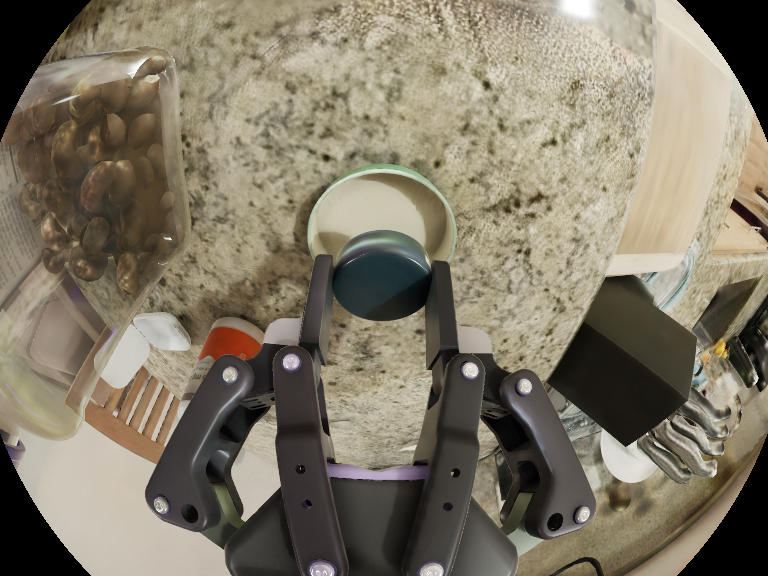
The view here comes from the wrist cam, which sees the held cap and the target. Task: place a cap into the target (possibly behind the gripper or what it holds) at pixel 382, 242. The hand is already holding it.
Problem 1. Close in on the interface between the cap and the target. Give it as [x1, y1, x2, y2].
[210, 70, 510, 370]
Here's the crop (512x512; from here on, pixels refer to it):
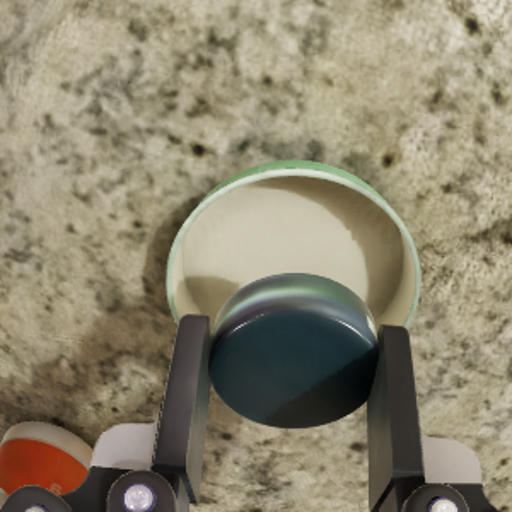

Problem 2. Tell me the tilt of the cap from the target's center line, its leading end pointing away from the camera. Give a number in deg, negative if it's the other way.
-4

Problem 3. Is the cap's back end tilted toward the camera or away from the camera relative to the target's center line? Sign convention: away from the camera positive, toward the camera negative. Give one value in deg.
4

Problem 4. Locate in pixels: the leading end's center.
[294, 339]

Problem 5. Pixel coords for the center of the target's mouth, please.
[293, 294]

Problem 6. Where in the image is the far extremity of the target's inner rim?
[295, 385]

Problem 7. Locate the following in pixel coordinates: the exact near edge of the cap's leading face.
[292, 271]

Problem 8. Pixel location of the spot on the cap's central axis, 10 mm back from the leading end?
[294, 367]

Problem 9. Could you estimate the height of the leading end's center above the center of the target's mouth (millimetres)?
20.9 mm

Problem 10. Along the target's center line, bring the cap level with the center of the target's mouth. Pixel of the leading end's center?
[293, 294]

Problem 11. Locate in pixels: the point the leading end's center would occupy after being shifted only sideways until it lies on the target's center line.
[294, 339]
